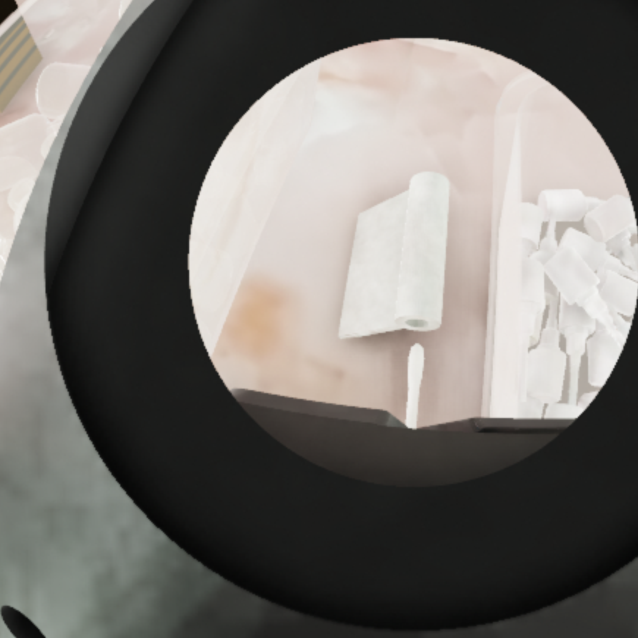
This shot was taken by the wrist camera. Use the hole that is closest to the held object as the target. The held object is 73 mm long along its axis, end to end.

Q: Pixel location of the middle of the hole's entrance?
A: [417, 323]
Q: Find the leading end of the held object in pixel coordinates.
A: [417, 344]
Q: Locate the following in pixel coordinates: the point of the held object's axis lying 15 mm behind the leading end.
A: [413, 396]
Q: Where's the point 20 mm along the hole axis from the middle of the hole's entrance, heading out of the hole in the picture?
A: [411, 394]
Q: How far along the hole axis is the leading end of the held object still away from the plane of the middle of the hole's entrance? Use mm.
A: 5 mm
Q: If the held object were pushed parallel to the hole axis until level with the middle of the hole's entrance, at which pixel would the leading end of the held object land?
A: [418, 329]
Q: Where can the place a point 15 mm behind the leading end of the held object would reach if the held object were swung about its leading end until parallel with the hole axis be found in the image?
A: [413, 396]
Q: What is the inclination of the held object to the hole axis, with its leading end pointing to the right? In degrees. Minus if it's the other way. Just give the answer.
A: 0
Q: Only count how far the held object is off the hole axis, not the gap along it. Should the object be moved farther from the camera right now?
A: No
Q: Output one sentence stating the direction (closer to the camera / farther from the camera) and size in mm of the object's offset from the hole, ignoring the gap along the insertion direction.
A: The object is 5 mm farther from the camera.
